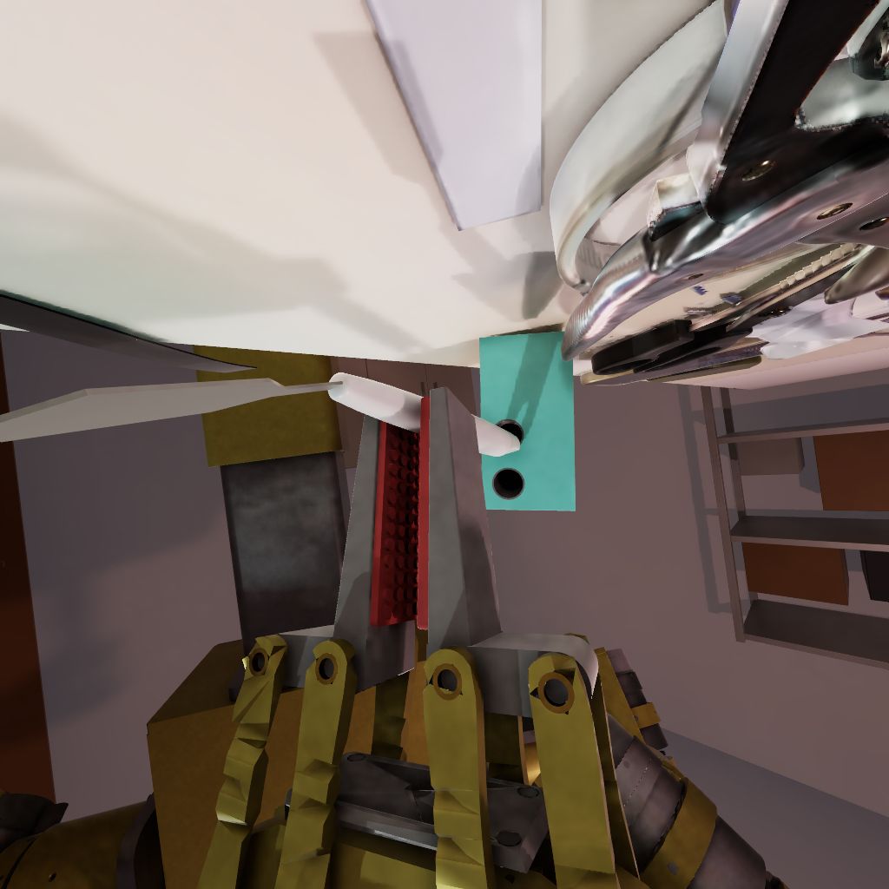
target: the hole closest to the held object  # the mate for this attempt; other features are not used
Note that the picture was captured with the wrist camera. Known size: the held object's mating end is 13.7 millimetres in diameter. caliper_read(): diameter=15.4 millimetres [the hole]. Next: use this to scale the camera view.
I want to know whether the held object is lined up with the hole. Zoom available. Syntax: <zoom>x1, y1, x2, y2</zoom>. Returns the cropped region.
<zoom>470, 390, 570, 490</zoom>
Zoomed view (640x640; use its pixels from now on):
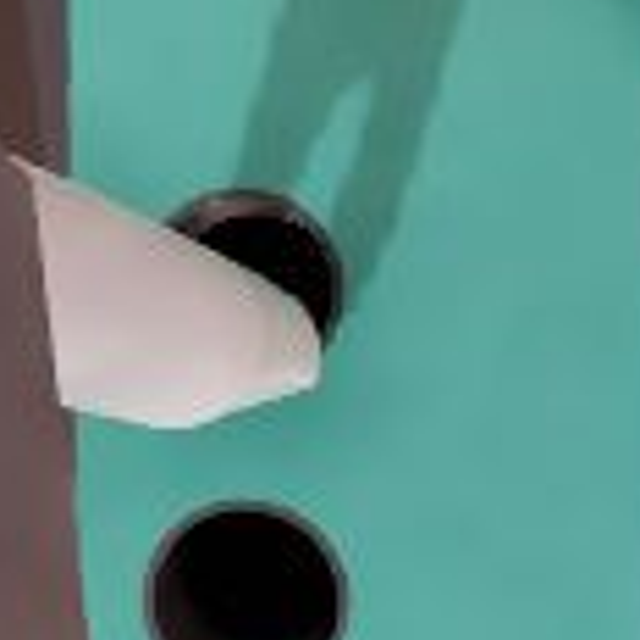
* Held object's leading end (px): (262, 366)
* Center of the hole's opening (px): (239, 291)
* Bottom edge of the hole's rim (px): (239, 384)
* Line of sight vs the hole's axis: 2°
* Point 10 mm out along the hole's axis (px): (233, 290)
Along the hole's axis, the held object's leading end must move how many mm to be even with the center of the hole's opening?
Hard to tell from nearly end-on: about 0 to 13 mm. A look from the side would help.
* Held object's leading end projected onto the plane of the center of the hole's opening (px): (262, 366)
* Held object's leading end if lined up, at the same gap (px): (238, 291)
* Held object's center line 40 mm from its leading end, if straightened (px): (241, 379)
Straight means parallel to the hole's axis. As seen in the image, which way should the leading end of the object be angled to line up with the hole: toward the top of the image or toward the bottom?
top
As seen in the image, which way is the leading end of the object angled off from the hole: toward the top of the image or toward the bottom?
bottom
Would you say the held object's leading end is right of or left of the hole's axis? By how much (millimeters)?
Right, 1.9 mm
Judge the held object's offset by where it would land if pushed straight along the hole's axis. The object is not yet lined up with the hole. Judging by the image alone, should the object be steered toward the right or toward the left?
Toward the left
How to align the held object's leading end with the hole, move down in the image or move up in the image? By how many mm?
Up, 6.2 mm
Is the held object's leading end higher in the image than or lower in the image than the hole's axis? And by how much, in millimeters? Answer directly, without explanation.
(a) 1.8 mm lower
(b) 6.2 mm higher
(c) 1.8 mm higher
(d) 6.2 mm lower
d
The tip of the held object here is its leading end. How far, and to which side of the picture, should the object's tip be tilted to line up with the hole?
13° to the left
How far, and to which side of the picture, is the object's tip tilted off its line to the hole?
13° to the right
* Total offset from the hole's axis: 6.5 mm
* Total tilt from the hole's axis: 14°
